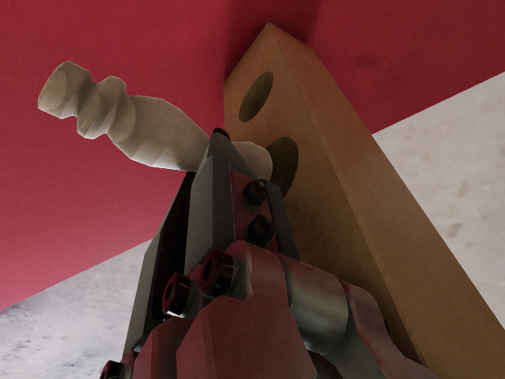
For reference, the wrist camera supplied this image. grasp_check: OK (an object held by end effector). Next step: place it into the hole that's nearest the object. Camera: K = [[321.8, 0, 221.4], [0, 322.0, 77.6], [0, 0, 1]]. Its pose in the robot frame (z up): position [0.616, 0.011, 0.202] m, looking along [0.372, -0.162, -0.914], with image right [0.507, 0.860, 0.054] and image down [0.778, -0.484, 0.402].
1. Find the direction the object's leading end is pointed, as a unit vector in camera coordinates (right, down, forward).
[0.84, 0.49, 0.25]
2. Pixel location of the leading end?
(255, 180)
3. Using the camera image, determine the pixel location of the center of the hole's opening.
(270, 173)
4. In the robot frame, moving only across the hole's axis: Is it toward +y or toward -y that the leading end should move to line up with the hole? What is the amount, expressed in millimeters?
+y, 6.3 mm
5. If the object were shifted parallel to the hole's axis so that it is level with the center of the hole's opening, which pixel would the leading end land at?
(258, 181)
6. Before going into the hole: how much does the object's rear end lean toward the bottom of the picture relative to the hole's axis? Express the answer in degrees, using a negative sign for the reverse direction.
-1
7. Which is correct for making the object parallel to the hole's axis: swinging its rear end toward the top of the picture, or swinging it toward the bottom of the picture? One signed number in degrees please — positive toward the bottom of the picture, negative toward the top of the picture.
1
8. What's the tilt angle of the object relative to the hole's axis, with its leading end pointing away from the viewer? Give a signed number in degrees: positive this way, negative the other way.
0
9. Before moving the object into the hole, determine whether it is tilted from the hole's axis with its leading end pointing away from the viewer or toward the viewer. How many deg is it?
0°
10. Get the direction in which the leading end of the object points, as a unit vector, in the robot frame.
[0.90, 0.44, 0.02]
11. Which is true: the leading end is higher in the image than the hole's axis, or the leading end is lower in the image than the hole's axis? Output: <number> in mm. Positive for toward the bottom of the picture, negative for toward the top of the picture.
4.3
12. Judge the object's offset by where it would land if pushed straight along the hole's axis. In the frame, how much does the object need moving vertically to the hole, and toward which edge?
4.3 mm, toward the top edge
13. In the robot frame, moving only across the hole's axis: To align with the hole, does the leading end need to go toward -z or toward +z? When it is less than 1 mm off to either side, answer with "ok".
+z
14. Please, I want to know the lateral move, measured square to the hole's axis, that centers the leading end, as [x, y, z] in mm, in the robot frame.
[-3.2, 6.3, 3.2]
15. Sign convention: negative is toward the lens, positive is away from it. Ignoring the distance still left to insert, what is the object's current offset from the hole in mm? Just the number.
6.4
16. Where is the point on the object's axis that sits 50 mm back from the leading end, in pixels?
(131, 117)
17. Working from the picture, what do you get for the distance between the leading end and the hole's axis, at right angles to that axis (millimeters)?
7.7 mm
